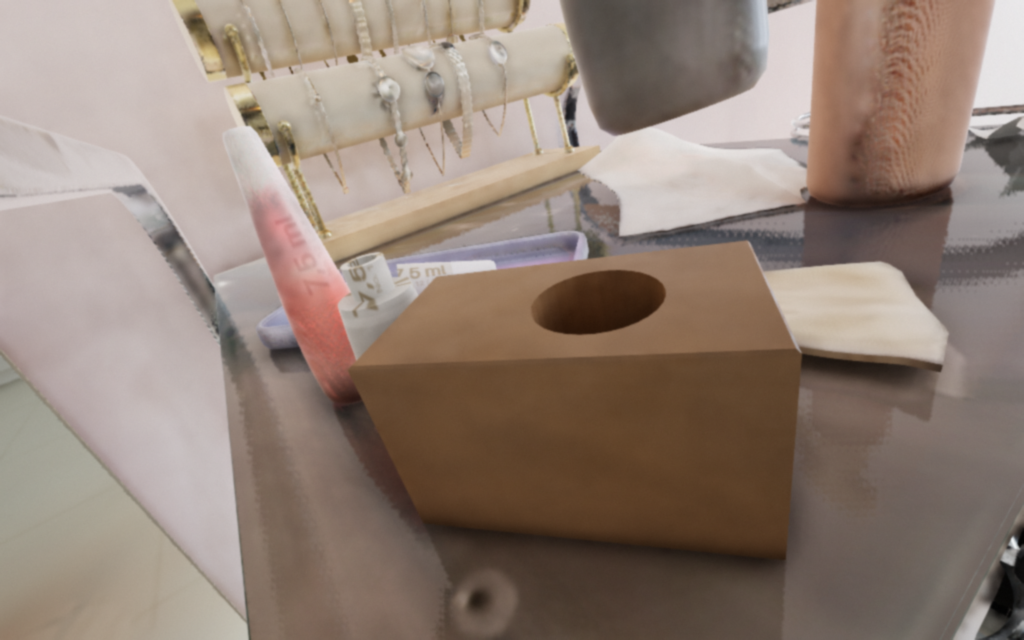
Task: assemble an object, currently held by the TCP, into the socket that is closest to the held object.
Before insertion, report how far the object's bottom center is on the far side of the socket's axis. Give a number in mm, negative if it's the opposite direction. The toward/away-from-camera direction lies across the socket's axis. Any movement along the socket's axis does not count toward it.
-4
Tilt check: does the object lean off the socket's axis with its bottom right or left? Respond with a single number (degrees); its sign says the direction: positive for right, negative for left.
7
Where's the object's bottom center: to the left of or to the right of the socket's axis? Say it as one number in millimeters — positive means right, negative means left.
15
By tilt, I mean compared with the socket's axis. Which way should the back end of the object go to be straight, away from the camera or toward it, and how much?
Toward the camera, 4 degrees.
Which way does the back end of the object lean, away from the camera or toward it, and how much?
Away from the camera, 4 degrees.
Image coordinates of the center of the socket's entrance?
(595, 298)
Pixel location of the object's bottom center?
(679, 112)
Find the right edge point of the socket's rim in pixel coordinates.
(666, 290)
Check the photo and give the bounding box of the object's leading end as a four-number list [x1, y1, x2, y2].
[603, 82, 767, 140]
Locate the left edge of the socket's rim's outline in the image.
(530, 306)
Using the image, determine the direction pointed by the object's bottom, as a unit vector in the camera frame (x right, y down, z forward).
[0.33, 0.87, 0.35]
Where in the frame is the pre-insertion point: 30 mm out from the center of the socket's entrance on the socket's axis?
(566, 122)
